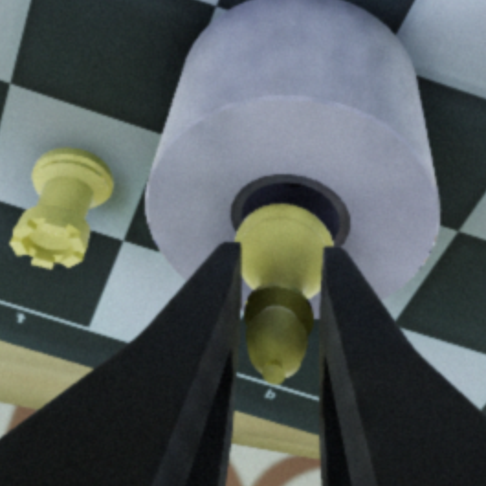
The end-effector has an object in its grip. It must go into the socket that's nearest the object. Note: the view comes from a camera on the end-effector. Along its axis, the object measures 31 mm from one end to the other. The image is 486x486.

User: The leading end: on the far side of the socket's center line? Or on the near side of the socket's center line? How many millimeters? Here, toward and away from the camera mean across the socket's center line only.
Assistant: 0.2 mm to the near side

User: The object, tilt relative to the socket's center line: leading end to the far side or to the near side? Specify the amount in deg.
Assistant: 18° to the far side

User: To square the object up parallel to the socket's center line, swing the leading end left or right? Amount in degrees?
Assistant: 1° right

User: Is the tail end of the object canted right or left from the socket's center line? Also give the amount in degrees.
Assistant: 1° right
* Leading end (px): (284, 248)
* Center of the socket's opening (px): (290, 220)
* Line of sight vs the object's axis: 28°
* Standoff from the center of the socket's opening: 6.9 mm
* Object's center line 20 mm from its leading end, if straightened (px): (277, 350)
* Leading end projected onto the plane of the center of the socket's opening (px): (286, 218)
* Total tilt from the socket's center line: 18°
